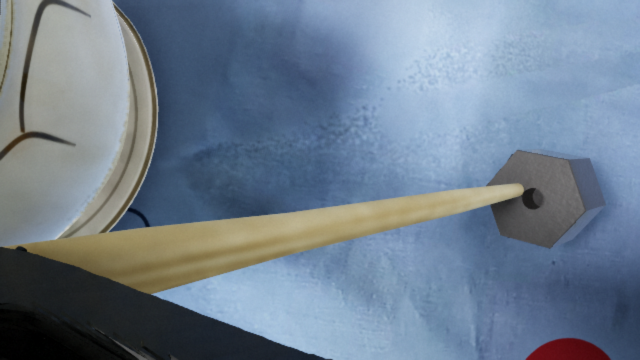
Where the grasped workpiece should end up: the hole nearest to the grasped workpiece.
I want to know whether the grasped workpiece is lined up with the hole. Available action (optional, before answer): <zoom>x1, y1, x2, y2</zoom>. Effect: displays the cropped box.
<zoom>470, 130, 570, 230</zoom>
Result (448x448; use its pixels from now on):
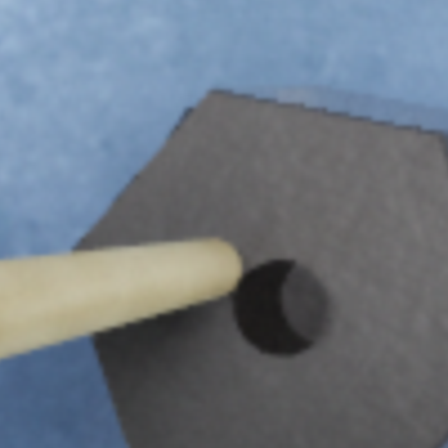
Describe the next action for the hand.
Shift the grasped workpiece 4 mm down in the image and 3 mm closer to the camera. Then push it straight in.
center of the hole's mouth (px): (281, 308)
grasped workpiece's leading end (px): (218, 266)
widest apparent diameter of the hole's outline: 98 px
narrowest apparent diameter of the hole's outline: 94 px
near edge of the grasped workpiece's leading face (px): (247, 261)
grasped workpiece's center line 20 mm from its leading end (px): (122, 285)
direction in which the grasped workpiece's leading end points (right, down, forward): [0.54, -0.05, 0.84]
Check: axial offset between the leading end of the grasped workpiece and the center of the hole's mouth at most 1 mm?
yes
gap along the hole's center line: 1 mm
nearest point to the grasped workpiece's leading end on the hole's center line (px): (278, 308)
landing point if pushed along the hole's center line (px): (222, 266)
